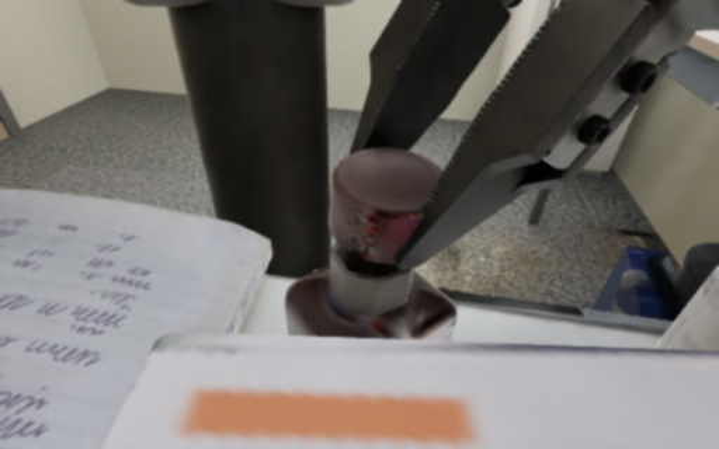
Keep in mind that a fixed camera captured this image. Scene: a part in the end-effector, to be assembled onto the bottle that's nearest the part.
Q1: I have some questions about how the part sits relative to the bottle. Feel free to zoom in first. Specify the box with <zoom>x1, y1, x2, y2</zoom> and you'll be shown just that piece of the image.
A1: <zoom>340, 150, 530, 340</zoom>
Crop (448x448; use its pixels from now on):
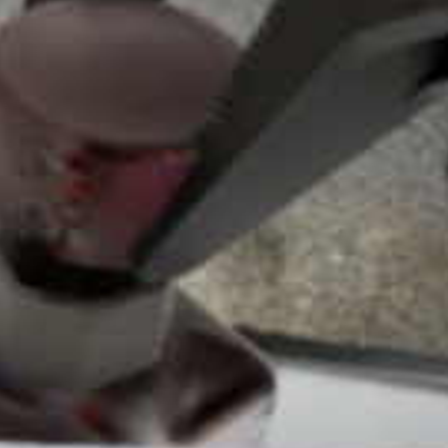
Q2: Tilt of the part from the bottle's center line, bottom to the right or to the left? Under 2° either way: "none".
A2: left
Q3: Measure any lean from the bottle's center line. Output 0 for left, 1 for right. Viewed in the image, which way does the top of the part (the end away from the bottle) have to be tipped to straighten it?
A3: 0
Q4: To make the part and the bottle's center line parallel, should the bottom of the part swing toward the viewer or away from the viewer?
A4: toward
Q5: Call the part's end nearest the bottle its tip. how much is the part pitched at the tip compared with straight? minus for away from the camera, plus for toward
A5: -4°
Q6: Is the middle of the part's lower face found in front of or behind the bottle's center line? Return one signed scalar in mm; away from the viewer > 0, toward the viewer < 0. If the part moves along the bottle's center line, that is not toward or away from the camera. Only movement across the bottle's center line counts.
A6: 1.6
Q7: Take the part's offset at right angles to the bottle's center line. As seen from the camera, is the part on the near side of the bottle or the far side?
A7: far
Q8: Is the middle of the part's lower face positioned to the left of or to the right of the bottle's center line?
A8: right
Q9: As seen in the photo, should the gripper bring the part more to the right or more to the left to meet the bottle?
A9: It should bring it more to the left.
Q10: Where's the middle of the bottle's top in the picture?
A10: (79, 238)
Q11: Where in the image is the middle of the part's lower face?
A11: (102, 178)
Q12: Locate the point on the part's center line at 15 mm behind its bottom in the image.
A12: (124, 60)
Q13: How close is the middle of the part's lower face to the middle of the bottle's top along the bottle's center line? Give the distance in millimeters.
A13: 7.1 mm
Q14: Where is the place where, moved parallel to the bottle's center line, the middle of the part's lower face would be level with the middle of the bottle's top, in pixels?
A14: (98, 230)
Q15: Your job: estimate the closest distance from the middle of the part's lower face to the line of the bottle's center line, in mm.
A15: 2.5 mm
